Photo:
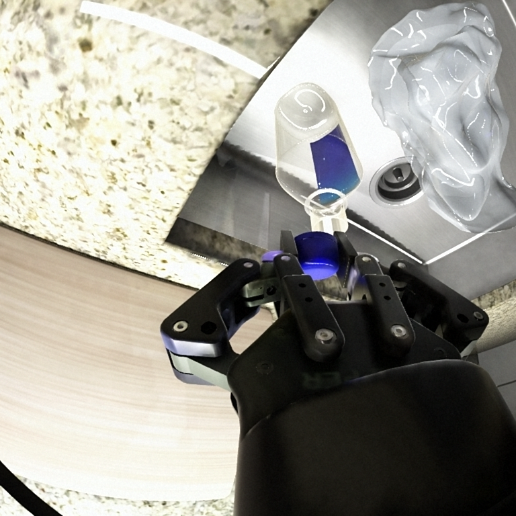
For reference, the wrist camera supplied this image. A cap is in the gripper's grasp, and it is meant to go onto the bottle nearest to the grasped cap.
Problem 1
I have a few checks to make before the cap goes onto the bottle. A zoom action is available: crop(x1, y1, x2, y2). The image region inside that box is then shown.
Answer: crop(240, 180, 370, 310)
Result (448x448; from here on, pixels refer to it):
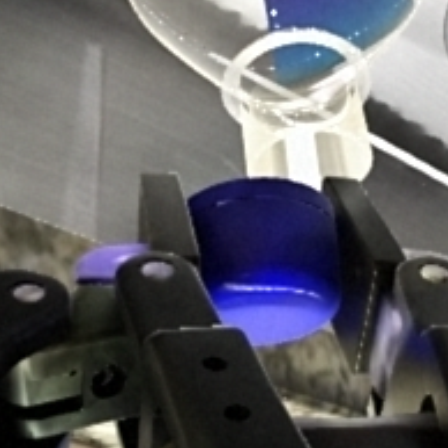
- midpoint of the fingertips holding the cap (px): (244, 223)
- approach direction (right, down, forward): [0.03, -0.86, 0.51]
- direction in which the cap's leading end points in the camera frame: [0.02, -0.89, 0.45]
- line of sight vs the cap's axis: 61°
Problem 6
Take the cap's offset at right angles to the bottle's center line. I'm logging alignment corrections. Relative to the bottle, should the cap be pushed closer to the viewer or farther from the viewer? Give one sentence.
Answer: It should be pushed farther from the viewer.
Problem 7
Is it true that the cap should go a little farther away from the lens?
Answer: Yes
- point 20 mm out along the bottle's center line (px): (322, 251)
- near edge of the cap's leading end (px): (244, 176)
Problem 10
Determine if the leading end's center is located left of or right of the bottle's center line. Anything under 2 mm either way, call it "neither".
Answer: left
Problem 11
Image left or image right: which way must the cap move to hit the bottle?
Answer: Image right
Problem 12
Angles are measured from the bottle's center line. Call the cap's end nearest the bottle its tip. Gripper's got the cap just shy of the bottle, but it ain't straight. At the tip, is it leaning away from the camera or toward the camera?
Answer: Toward
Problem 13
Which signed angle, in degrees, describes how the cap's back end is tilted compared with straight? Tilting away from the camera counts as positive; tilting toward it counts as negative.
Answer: +4°
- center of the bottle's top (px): (310, 165)
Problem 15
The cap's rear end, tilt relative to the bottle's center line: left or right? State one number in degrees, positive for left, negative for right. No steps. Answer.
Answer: 0
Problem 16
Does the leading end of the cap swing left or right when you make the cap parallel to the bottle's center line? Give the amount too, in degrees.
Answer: 0°
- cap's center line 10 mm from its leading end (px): (257, 268)
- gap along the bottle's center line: 15.2 mm
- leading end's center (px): (253, 219)
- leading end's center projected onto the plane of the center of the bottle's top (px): (246, 154)
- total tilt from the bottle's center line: 4°
